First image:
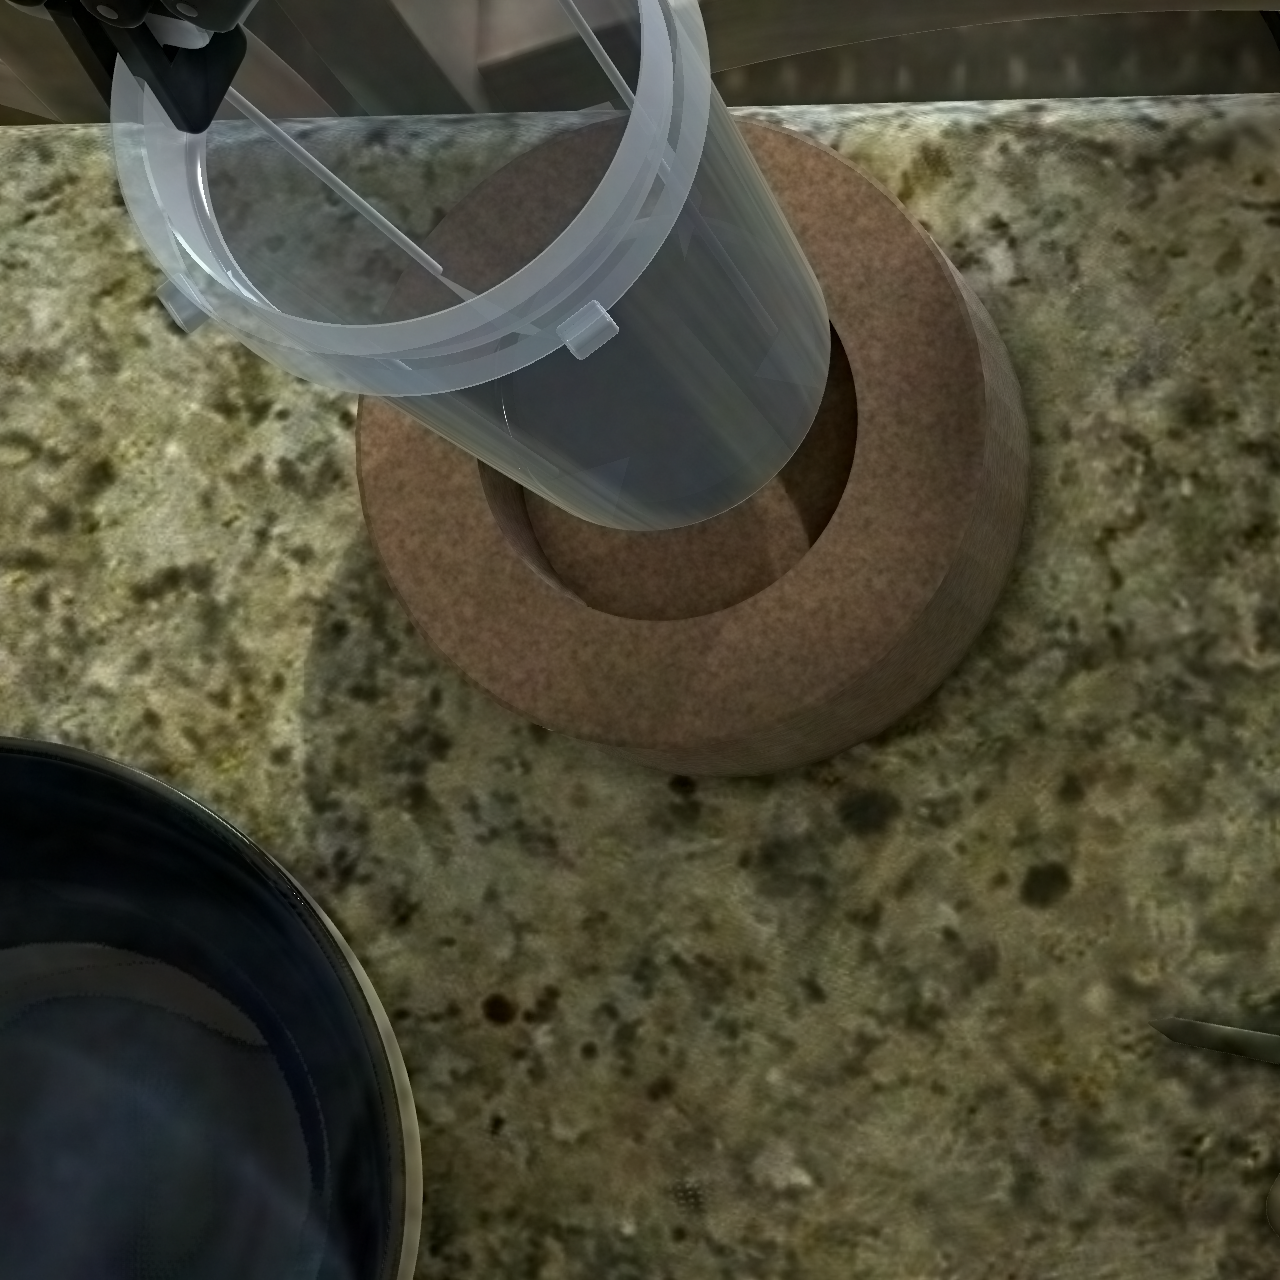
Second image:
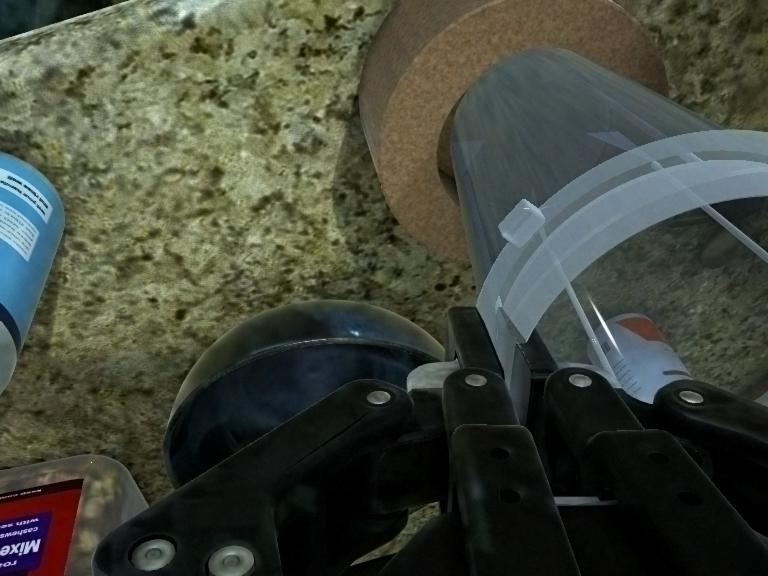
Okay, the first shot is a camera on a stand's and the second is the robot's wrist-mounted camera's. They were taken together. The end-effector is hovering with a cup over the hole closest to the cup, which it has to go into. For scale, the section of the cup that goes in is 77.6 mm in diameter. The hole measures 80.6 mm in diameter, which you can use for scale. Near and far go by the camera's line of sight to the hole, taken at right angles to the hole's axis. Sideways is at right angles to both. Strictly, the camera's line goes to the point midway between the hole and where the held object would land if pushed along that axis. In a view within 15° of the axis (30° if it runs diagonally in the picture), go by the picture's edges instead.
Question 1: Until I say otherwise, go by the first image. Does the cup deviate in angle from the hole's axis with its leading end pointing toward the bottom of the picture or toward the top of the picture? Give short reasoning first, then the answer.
Leading end at (662, 363)
50 mm back along its center line: (586, 283)
If it were straight, that would be at (602, 314)
The difference has a component of 32.8 px toward the top of the picture
At about 5.09 px/mm, that's 32.8 / 5.09 = 6.4 mm
Its back end leans asin(6.4 / 50) = 7° that way, so its leading end points toward the bottom of the picture
Final answer: Down
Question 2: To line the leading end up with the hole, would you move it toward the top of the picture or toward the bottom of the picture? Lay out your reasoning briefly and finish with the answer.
Leading end at (662, 363), hole at (664, 426)
Gap along the axis ≈ 10.3 mm
Pushed straight in, it lands at (673, 373)
Its miss has a component of 52.8 px toward the top of the picture
Scale that way ≈ 4.79 px/mm
Offset = 52.8 / 4.79 = 11.0 mm
Final answer: Down
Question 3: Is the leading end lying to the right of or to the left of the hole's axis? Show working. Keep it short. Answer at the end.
Leading end at (662, 363), hole at (664, 426)
Gap along the axis ≈ 10.3 mm
Pushed straight in, it lands at (673, 373)
Its miss has a component of 9.3 px to the right
Scale that way ≈ 4.74 px/mm
Offset = 9.3 / 4.74 = 2.0 mm
Final answer: Right
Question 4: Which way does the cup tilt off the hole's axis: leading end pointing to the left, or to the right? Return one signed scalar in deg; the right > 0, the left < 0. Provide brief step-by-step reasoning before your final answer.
Leading end at (662, 363)
50 mm back along its center line: (586, 283)
If it were straight, that would be at (602, 314)
The difference has a component of 16.3 px to the left
At about 5.04 px/mm, that's 16.3 / 5.04 = 3.2 mm
Its back end leans asin(3.2 / 50) = 4° that way, so its leading end points to the right
Final answer: 4
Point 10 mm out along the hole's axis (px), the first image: (653, 417)
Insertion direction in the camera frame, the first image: [0.24, 0.13, 0.96]
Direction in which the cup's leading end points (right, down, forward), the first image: [0.30, 0.25, 0.92]
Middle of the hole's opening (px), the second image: (524, 146)
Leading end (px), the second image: (533, 133)
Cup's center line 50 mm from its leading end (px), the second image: (568, 181)
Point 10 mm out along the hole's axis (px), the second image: (532, 156)
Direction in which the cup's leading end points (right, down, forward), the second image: [-0.07, -0.54, 0.84]
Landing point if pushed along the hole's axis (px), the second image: (525, 123)
